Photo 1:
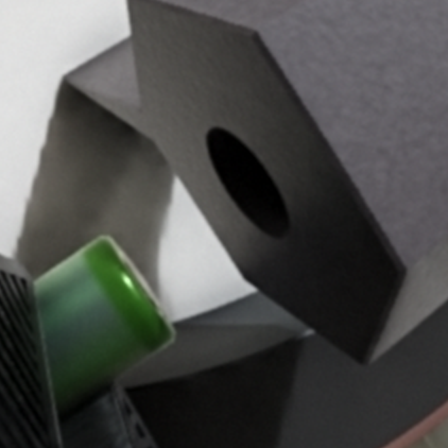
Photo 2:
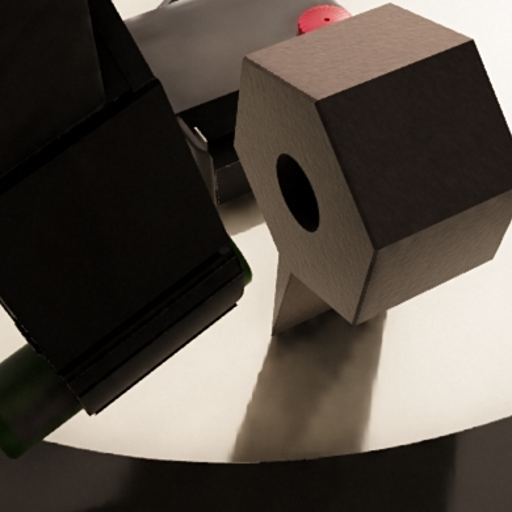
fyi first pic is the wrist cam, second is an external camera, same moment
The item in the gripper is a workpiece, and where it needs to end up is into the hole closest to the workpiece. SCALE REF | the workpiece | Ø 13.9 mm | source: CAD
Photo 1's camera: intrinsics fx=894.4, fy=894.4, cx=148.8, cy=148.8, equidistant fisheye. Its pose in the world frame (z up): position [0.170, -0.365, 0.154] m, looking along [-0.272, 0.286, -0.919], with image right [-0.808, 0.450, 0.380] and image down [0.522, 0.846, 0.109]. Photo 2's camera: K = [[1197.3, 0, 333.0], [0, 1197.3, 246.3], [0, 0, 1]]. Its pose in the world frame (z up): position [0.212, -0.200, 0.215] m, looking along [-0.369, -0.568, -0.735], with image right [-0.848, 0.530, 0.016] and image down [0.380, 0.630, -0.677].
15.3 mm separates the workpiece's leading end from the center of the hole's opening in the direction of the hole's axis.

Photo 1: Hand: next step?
Swing the workpiece's tail end 14° to the near side, pivoting on its leading end. Move the workpiece 2.6 mm toward the top of the picture and 3.0 mm to the near side. Then slide it straight in.
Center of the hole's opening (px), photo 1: (247, 184)
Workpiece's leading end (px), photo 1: (144, 283)
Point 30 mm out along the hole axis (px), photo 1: (19, 337)
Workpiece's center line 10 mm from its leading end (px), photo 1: (69, 334)
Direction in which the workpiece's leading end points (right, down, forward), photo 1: [0.82, -0.57, 0.03]
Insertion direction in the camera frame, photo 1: [0.81, -0.52, 0.27]
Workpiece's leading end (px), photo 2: (230, 246)
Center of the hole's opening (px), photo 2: (297, 193)
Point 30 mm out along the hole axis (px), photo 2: (141, 259)
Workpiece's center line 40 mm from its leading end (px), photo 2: (33, 392)
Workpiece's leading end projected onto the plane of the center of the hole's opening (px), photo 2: (308, 212)
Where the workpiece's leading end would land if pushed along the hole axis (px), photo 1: (252, 208)
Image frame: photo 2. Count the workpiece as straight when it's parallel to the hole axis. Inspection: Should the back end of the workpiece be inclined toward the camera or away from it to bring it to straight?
The back end should be inclined 6° toward the camera.
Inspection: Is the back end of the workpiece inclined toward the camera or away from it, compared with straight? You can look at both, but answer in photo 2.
The back end is inclined 6° away from the camera.
